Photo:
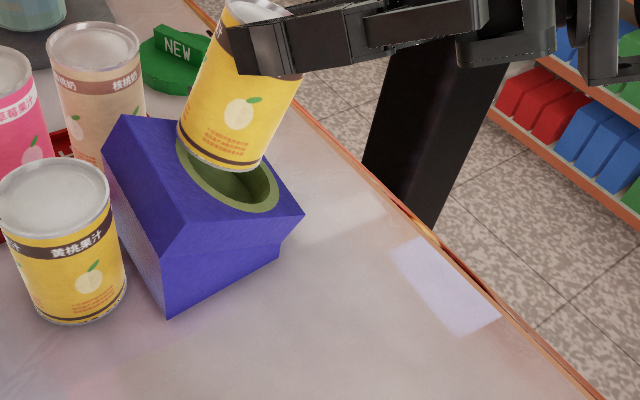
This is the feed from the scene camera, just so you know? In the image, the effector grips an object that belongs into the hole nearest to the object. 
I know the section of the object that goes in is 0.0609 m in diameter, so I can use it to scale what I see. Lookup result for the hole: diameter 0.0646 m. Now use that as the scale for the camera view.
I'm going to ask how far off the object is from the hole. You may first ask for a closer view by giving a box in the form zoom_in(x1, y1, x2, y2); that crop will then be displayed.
zoom_in(30, 0, 260, 230)
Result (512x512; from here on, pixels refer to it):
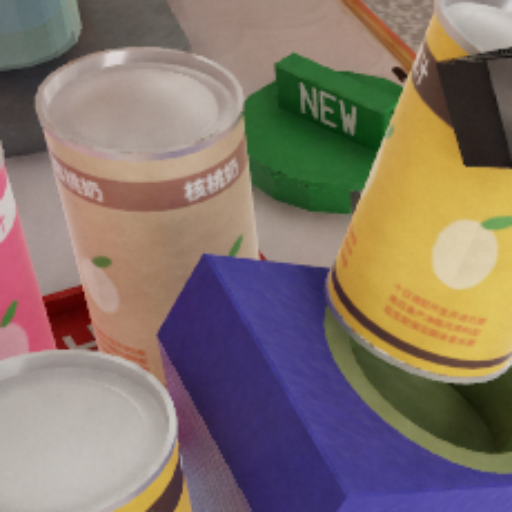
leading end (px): x=422, y=317
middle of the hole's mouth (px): x=445, y=373
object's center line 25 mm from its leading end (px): x=452, y=251
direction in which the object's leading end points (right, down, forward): [-0.45, 0.72, 0.52]
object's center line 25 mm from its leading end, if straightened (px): x=464, y=257
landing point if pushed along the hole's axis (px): x=412, y=331
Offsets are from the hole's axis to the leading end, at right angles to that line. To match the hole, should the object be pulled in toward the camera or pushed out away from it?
Pulled in
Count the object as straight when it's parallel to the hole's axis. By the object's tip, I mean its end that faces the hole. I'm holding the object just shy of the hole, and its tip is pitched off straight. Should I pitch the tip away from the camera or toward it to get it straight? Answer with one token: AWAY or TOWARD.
TOWARD
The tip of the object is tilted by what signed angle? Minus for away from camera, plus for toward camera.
-3°
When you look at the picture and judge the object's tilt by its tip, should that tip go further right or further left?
The tip should go further left.
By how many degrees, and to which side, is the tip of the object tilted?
9° to the right
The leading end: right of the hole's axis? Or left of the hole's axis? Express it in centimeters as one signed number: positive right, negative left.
-1.6
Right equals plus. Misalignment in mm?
-16 mm
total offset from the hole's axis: 1.8 cm
